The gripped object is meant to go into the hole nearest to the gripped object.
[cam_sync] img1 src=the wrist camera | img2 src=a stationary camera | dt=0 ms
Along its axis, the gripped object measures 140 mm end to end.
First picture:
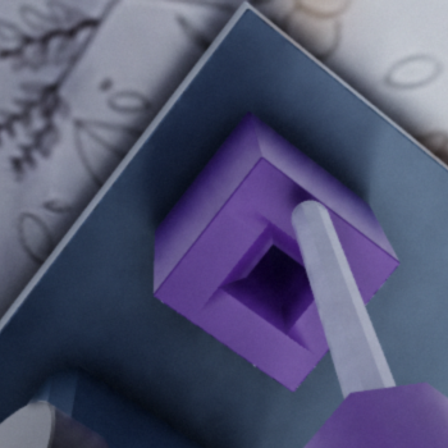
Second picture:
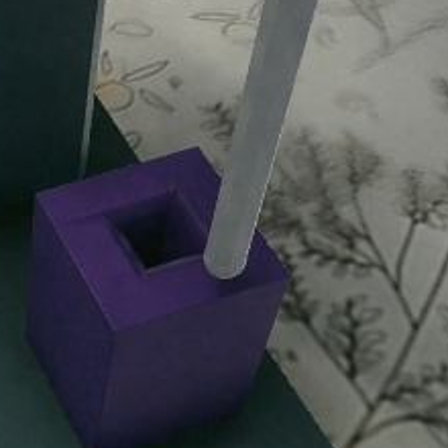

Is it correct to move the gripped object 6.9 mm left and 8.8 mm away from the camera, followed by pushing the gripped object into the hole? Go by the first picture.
Yes. It's already straight, so go ahead.

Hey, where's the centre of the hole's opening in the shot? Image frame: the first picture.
(278, 279)

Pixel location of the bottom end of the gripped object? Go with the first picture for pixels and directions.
(308, 214)

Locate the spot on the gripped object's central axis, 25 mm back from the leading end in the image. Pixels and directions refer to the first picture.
(326, 266)

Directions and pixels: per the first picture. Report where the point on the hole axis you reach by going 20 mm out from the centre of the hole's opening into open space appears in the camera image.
(289, 322)

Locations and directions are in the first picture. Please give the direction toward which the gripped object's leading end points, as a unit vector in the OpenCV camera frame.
[-0.19, -0.39, 0.90]

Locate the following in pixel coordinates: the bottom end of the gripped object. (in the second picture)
(221, 270)

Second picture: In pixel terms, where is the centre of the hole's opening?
(159, 232)

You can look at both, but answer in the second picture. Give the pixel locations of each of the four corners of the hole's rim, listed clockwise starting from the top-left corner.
(104, 214), (176, 192), (216, 250), (140, 273)

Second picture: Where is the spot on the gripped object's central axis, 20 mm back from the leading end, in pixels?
(249, 162)

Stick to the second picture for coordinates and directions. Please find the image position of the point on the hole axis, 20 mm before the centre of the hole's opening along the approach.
(180, 126)

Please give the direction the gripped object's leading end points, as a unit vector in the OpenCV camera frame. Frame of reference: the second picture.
[0.03, 0.63, 0.77]

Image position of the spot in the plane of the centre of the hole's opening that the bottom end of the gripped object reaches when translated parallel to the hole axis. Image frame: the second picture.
(218, 283)

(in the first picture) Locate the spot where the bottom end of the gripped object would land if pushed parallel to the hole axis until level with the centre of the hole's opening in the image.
(307, 209)

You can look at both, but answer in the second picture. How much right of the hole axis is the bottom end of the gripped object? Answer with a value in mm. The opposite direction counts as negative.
9.1
